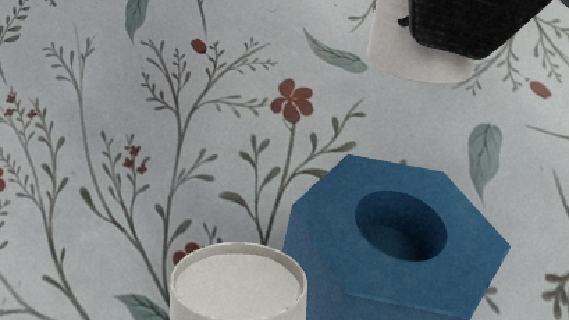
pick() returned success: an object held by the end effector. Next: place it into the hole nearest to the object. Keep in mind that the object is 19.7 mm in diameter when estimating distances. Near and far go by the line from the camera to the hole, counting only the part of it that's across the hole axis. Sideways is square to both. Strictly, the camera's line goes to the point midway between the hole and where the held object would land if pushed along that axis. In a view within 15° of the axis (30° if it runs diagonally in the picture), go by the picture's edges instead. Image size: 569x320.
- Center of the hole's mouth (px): (400, 223)
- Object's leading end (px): (418, 63)
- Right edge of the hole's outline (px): (446, 241)
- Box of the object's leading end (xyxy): [366, 45, 472, 84]
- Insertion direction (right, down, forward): [-0.09, 0.81, 0.58]
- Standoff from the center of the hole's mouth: 38.2 mm
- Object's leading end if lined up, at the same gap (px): (454, 83)
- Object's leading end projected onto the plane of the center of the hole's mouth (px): (372, 202)
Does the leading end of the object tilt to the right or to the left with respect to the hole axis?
Right
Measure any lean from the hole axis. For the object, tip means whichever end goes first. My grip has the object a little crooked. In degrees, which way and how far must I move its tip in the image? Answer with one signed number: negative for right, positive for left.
5.5°
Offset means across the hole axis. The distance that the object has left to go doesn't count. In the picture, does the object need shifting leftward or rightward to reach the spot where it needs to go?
It needs shifting rightward.
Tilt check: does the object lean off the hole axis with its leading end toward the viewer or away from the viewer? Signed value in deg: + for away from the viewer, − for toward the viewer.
-9.1
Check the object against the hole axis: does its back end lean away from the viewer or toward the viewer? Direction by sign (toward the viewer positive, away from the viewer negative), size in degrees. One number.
-9.1
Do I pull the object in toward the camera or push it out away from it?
Pull it in toward the camera, 3.2 mm.
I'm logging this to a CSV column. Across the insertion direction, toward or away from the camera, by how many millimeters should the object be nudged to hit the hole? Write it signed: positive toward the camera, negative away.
3.2
